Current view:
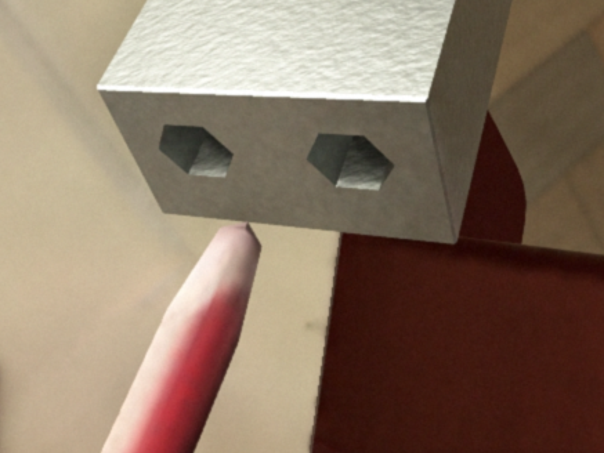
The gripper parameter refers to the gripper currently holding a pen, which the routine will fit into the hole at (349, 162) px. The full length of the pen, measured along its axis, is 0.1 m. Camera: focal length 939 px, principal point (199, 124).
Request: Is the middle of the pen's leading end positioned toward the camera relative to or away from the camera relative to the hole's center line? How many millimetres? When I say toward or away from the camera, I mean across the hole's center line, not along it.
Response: away, 3.7 mm
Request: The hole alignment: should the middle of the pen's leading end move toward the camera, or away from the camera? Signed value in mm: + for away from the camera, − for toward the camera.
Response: -3.7
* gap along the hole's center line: 10.5 mm
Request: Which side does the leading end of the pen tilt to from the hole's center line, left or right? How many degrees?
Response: right, 1 degree
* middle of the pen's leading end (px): (247, 221)
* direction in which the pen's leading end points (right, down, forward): [0.38, -0.75, 0.54]
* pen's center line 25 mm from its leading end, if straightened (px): (169, 416)
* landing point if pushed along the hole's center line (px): (274, 154)
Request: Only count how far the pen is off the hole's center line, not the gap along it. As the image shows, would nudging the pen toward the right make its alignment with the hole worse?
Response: No
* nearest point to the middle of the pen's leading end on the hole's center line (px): (325, 232)
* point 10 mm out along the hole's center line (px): (327, 228)
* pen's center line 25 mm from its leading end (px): (162, 418)
